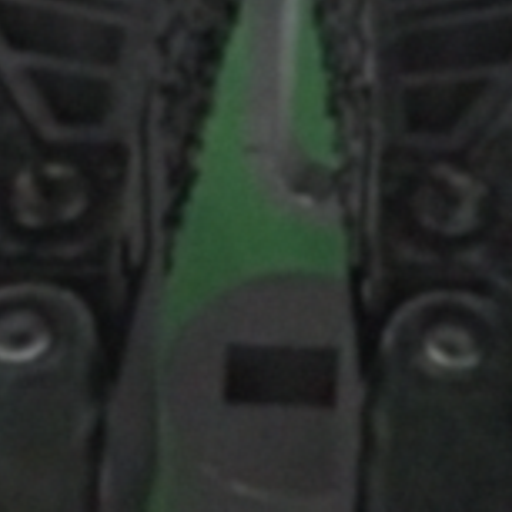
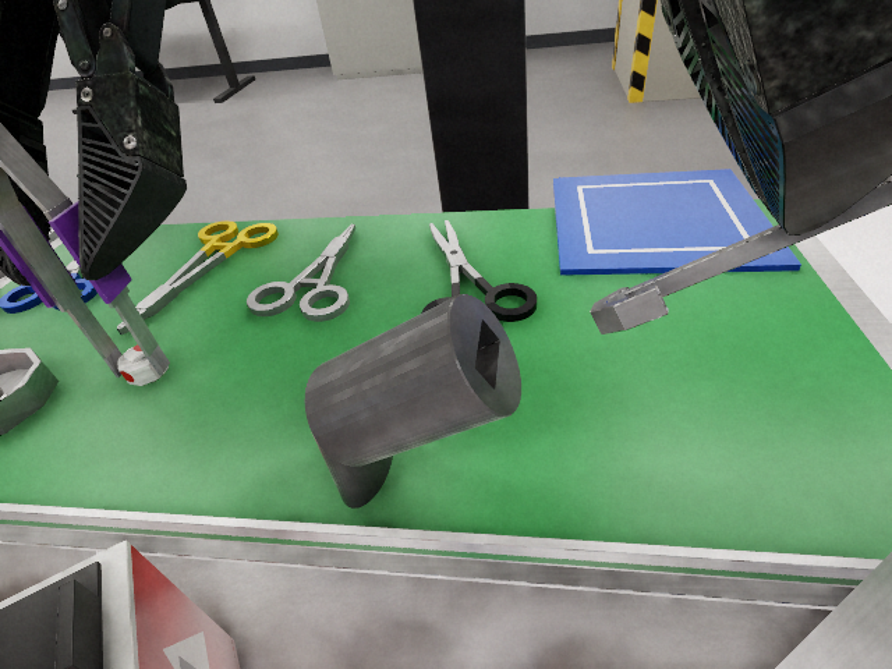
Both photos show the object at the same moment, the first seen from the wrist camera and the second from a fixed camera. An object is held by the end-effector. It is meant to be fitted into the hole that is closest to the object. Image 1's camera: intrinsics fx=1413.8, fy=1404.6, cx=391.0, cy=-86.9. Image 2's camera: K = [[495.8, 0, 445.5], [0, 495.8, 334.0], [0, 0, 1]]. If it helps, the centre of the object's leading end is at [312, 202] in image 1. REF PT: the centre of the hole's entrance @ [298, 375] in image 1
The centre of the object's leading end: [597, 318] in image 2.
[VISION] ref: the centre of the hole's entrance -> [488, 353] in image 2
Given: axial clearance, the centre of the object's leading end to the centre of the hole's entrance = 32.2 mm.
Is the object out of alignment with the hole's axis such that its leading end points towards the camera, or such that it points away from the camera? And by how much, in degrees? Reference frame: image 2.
0°

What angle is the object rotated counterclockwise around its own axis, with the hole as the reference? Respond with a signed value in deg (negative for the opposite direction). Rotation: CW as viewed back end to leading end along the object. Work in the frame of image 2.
-25

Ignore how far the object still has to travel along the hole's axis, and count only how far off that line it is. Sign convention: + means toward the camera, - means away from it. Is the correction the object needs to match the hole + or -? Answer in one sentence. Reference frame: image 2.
The correction is +.

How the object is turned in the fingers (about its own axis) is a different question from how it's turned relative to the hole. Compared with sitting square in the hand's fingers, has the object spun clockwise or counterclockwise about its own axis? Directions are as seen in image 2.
Clockwise

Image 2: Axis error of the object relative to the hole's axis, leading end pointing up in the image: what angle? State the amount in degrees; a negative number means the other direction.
0

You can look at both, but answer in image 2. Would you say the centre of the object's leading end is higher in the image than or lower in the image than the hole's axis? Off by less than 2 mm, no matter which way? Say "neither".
Lower

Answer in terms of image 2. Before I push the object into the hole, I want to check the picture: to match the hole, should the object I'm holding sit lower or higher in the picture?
higher
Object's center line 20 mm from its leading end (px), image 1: [321, 90]
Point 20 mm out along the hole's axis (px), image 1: [307, 284]
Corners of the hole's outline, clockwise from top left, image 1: [225, 343], [373, 348], [374, 409], [220, 404]
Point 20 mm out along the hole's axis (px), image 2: [549, 327]
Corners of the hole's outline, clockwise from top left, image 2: [482, 318], [500, 340], [495, 390], [474, 368]
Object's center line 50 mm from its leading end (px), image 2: [813, 230]
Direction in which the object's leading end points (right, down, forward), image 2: [-0.79, 0.37, 0.48]
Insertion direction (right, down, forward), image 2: [-0.79, 0.37, 0.48]
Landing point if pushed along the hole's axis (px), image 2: [495, 360]
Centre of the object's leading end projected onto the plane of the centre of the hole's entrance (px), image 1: [298, 354]
